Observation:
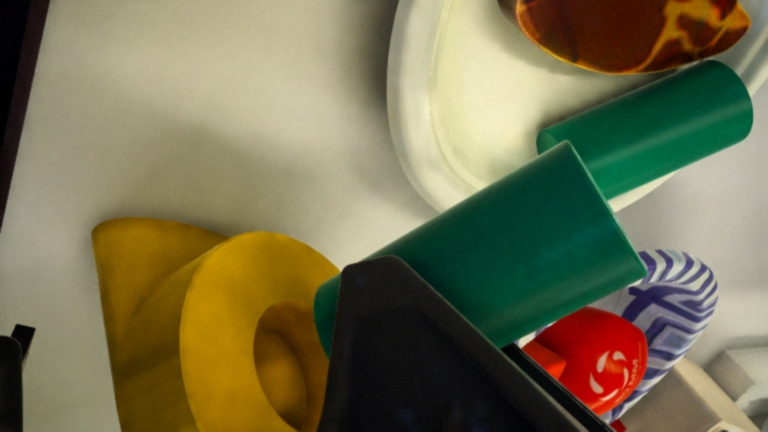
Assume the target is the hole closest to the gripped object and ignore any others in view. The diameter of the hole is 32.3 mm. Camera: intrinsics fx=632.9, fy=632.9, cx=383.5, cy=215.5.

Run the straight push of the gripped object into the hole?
No. Tilt the gripped object's tail end 4° toward the bottom of the picture and 10° to the near side, pivoting on its leading end. Shift the gripped object 1.6 mm to the far side. Then slide it straight in.
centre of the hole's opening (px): (306, 364)
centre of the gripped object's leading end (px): (355, 341)
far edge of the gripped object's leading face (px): (380, 331)
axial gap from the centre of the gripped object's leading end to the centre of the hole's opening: 16.4 mm
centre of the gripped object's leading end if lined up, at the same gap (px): (359, 341)
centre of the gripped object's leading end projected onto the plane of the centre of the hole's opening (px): (302, 365)
